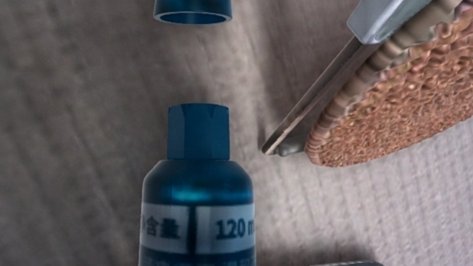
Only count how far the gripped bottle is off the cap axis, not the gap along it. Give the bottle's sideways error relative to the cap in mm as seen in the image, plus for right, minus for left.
+3 mm
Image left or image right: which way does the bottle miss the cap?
Image right
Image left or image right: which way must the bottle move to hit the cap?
Image left
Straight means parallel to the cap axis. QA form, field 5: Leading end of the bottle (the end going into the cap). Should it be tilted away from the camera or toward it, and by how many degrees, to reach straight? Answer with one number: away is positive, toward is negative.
-18°
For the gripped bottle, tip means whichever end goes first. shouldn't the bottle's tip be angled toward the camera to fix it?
yes
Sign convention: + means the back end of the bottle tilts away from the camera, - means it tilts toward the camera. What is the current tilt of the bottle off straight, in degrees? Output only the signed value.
-18
